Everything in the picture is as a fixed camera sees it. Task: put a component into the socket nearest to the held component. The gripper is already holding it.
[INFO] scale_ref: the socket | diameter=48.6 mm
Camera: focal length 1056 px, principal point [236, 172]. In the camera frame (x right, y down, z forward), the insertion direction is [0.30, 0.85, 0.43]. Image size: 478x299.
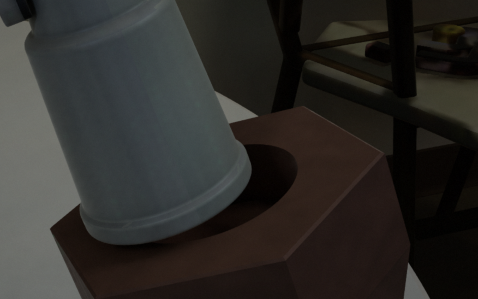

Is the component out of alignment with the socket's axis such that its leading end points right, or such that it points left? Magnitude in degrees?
0 degrees
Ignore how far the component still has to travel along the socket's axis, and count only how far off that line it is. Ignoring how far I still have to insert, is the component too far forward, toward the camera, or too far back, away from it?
It's too far forward.
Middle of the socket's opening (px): [209, 190]
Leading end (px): [168, 195]
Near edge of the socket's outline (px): [227, 230]
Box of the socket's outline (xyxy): [124, 144, 297, 242]
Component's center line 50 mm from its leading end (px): [99, 22]
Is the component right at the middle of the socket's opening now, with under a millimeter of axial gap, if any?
No
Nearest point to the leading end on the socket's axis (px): [205, 178]
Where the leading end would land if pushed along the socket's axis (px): [173, 207]
